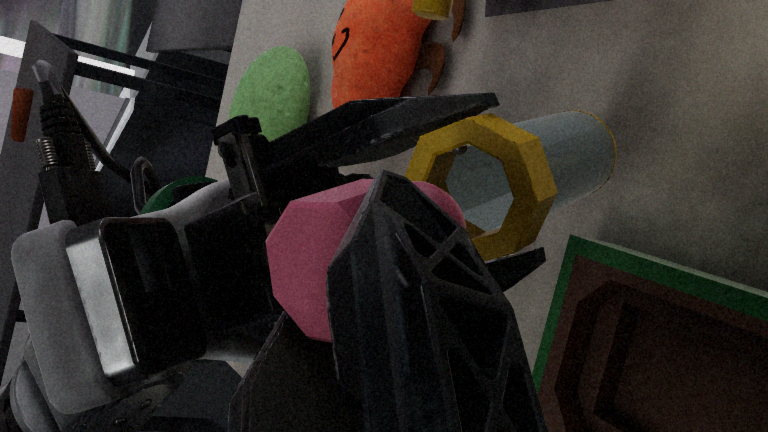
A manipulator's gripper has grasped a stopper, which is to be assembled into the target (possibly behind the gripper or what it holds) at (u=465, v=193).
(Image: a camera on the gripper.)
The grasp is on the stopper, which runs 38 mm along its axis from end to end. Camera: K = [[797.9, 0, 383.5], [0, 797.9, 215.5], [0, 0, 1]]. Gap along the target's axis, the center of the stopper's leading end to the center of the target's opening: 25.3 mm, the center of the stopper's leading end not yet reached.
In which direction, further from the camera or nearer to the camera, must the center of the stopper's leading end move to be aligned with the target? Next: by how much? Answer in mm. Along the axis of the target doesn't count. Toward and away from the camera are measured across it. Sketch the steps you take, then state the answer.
Leading end at (430, 226), target at (465, 193)
Gap along the axis ≈ 25.3 mm
Pushed straight in, it lands at (479, 206)
Its miss has a component of 8.0 px nearer to the camera
Scale that way ≈ 3.61 px/mm
Offset = 8.0 / 3.61 = 2.2 mm
So: 2.2 mm further
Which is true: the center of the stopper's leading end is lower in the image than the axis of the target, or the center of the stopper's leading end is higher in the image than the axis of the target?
lower
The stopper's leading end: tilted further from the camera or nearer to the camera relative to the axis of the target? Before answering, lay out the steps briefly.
If it were straight, the stopper would be seen about 31° from end-on
It's seen about 36° from end-on
Its tail end leans 36 - 31 = 5° further from the camera, so its leading end points nearer to the camera
So: nearer
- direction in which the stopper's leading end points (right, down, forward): [0.59, -0.22, 0.78]
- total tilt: 5 degrees
